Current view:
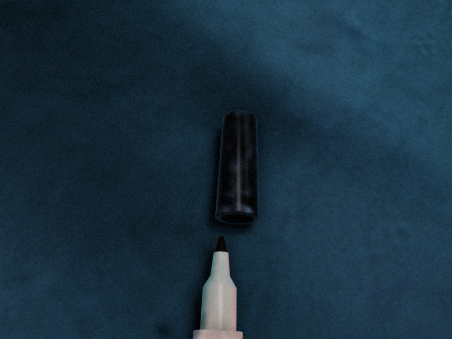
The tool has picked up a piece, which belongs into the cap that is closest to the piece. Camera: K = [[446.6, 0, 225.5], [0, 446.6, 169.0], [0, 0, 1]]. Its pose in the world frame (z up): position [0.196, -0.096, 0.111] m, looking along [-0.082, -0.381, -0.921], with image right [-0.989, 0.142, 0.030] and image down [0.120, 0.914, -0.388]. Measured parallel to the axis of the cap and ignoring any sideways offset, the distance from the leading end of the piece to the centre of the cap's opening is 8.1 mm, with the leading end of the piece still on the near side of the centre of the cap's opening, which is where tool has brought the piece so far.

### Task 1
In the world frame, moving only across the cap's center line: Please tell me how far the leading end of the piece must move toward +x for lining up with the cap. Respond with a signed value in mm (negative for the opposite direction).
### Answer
-5.4
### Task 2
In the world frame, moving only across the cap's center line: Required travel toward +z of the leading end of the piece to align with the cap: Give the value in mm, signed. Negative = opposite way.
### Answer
-3.8
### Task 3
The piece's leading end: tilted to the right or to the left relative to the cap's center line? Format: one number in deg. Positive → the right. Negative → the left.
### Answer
0
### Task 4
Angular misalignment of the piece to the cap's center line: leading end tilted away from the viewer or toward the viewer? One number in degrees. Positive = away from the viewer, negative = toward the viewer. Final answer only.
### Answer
0
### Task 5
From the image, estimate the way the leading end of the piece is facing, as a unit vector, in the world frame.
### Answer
[-0.17, -0.98, 0.00]
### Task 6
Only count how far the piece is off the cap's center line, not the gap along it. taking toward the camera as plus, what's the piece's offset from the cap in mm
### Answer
+4.0 mm
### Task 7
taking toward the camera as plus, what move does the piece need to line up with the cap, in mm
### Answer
-4.0 mm
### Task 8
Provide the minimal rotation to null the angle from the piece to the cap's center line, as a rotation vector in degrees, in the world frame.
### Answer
[0, 0, 0]
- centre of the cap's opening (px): (237, 218)
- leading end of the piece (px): (221, 236)
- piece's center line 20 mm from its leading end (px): (219, 293)
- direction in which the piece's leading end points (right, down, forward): [0.03, -0.92, 0.39]
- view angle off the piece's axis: 75 deg
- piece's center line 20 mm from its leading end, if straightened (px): (219, 293)
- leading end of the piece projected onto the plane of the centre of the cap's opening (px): (222, 214)
